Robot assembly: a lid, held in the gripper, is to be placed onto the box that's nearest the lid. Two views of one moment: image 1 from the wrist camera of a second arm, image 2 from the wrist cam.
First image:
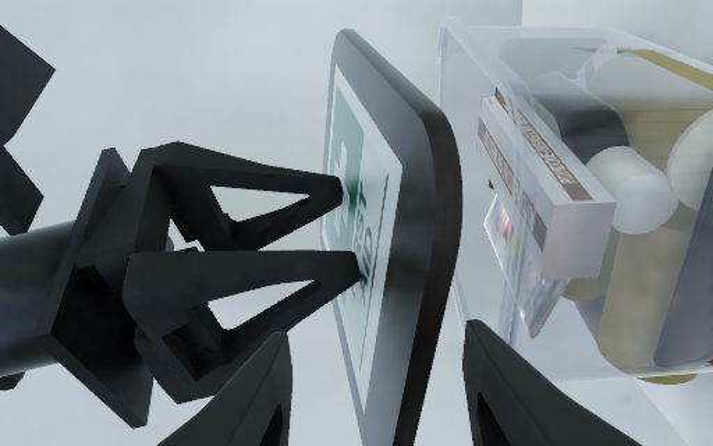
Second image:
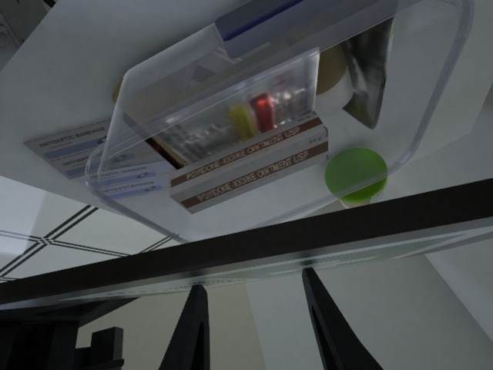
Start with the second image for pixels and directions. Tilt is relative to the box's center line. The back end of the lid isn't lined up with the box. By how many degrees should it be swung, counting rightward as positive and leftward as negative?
+10°
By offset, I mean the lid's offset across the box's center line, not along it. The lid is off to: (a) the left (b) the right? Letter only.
a
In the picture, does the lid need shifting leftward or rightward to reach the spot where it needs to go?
It needs shifting rightward.
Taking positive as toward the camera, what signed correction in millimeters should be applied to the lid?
+1.1 mm
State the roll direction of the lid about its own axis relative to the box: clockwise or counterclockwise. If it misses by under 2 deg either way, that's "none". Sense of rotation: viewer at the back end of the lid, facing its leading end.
none
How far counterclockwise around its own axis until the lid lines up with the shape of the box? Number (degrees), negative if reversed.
-1
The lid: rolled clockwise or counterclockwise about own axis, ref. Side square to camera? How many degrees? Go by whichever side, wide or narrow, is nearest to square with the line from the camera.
14 deg counterclockwise
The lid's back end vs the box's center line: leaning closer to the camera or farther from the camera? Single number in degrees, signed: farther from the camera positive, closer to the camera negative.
9
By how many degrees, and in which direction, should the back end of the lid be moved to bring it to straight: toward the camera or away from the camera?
9°, toward the camera
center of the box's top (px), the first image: (457, 180)
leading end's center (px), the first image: (364, 215)
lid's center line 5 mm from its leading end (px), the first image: (352, 215)
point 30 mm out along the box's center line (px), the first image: (393, 182)
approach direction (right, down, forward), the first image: [1.00, -0.03, -0.03]
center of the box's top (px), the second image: (283, 172)
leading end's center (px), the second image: (259, 262)
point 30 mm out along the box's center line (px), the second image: (303, 215)
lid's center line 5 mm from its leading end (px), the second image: (261, 273)
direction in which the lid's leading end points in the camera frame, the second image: [-0.13, -0.90, 0.43]
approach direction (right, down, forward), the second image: [-0.26, -0.77, 0.58]
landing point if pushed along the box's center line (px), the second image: (238, 191)
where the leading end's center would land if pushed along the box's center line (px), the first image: (467, 211)
